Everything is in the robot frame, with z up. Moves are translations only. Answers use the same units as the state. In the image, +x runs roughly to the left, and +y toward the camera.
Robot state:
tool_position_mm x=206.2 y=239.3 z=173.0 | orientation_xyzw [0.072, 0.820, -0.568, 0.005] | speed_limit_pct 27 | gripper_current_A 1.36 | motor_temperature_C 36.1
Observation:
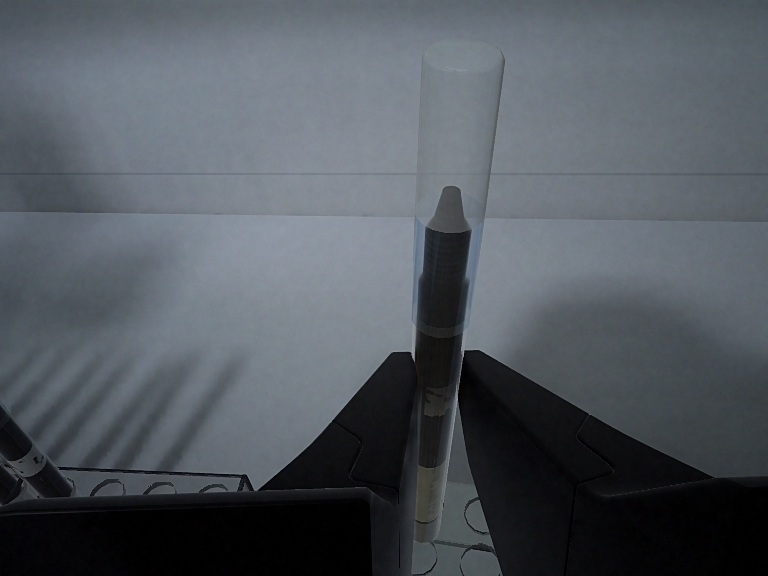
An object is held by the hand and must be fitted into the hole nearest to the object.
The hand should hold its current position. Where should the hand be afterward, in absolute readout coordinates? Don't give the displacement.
x=206.2 y=239.3 z=173.0
